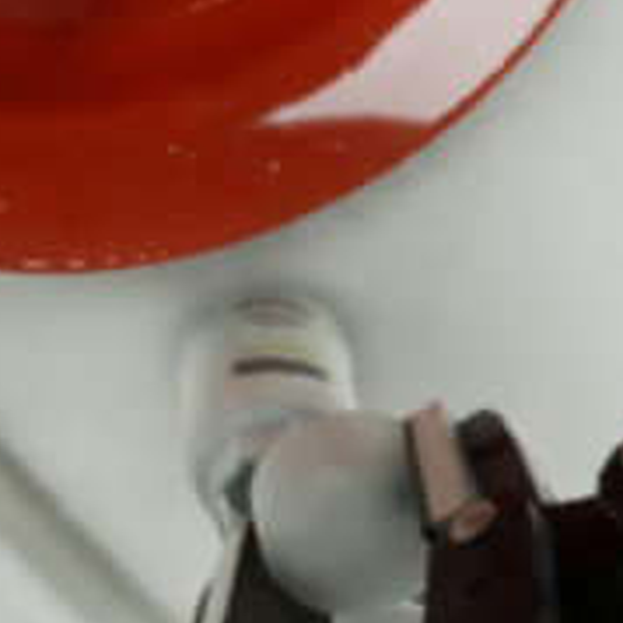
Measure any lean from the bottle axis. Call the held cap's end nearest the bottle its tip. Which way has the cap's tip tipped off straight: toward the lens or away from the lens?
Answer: Toward the lens, by 4°.
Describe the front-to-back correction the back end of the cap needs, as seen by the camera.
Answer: Leaning toward the camera
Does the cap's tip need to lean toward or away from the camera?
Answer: It needs to lean away from the camera.
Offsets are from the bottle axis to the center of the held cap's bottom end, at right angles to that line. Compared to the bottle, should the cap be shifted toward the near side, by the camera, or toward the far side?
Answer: Toward the far side, 8 mm.
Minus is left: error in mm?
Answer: 12 mm
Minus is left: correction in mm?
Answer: -12 mm
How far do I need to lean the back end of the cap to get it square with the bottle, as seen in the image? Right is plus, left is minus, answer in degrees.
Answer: 3°
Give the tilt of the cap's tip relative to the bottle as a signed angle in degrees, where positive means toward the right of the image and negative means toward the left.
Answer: +3°
